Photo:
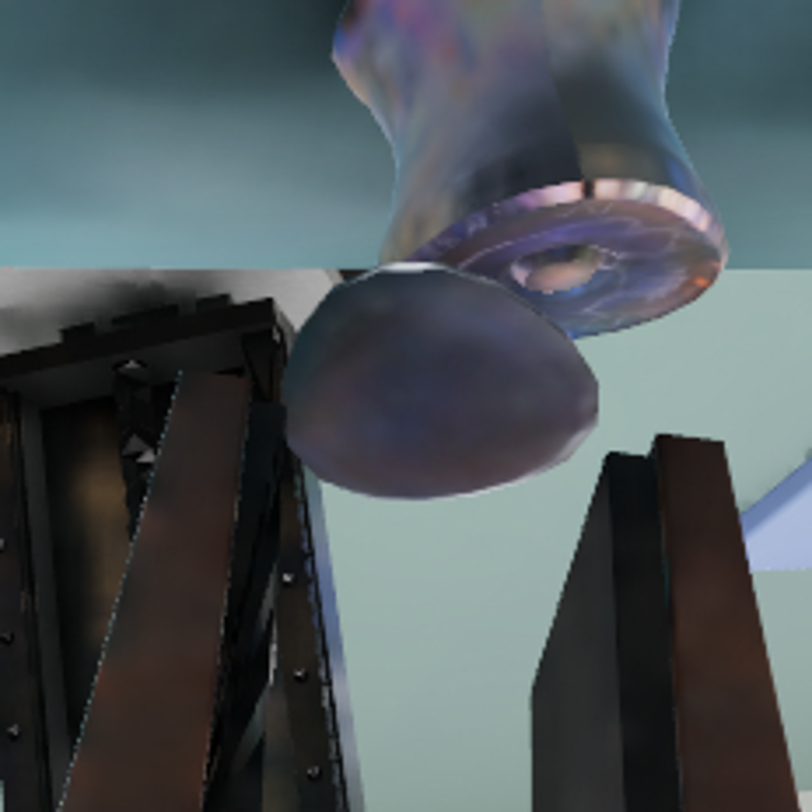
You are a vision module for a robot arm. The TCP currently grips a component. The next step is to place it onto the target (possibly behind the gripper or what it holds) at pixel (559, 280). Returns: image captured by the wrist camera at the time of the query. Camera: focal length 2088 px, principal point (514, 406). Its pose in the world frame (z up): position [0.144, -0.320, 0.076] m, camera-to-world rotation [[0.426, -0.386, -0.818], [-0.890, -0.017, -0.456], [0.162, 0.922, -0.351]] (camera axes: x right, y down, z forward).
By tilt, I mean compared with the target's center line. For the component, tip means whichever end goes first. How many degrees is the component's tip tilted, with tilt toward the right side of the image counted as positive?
6°

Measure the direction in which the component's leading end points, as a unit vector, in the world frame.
[-0.32, -0.30, -0.90]

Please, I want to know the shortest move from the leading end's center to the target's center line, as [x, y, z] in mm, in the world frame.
[3.2, -8.5, 0.0]

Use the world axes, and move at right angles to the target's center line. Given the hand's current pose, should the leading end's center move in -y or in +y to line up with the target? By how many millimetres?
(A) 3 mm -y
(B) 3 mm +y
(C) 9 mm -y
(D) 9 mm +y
C

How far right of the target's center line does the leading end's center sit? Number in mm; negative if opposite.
-9

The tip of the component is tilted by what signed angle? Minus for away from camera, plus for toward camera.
-25°

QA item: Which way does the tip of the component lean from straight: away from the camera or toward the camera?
The tip leans 25° away from the camera.

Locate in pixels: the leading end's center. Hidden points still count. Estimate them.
(433, 384)

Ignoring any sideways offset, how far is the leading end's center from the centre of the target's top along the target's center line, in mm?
6 mm

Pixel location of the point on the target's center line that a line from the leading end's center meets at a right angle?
(575, 367)

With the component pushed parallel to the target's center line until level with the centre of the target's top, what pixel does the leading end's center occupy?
(419, 296)

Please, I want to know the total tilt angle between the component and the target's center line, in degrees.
26°
